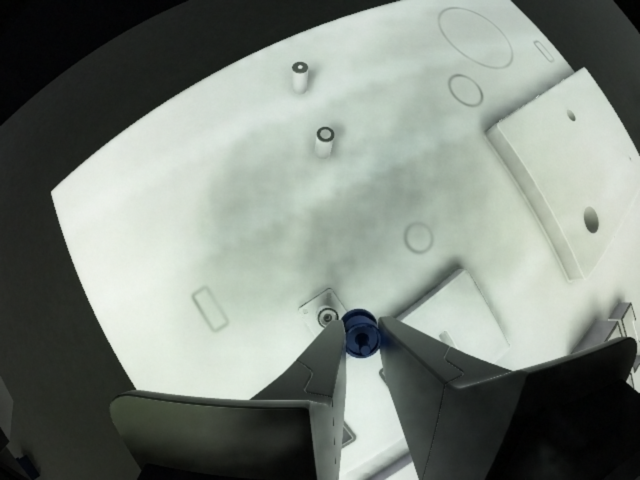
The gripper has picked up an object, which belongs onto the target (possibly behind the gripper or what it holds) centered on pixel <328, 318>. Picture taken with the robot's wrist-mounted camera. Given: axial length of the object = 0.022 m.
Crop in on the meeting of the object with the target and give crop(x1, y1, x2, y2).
crop(280, 280, 400, 400)
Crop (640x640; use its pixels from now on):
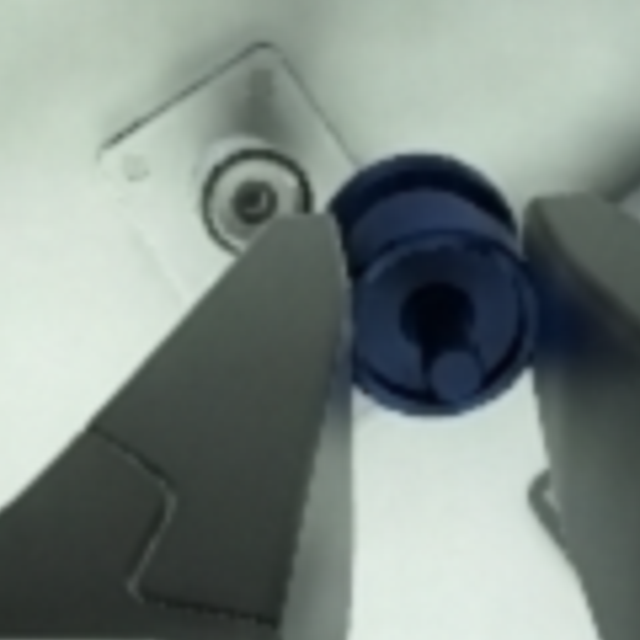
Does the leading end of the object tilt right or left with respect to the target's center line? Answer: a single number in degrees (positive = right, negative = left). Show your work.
Leading end at [415, 246]
20 mm back along its center line: [451, 361]
If it were straight, that would be at [477, 287]
The difference has a component of 23.8 px left
At about 16.47 px/mm, that's 23.8 / 16.47 = 1.4 mm
Its rear end leans asin(1.4 / 20) = 4° that way, so its leading end points right
Answer: 4
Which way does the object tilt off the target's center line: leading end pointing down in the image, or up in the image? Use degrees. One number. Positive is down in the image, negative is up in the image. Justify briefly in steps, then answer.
Leading end at [415, 246]
20 mm back along its center line: [451, 361]
If it were straight, that would be at [477, 287]
The difference has a component of 75.3 px down in the image
At about 16.36 px/mm, that's 75.3 / 16.36 = 4.6 mm
Its rear end leans asin(4.6 / 20) = 13° that way, so its leading end points up in the image
Answer: -13
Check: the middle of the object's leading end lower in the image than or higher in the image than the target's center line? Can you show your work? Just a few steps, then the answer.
Leading end at [415, 246], target at [257, 204]
Gap along the axis ≈ 5.1 mm
Pushed straight on, it lands at [402, 237]
Its miss has a component of 35.7 px down in the image
Scale that way ≈ 13.4 px/mm
Offset = 35.7 / 13.4 = 2.7 mm
Answer: Lower
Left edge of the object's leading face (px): [313, 246]
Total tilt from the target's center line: 14°
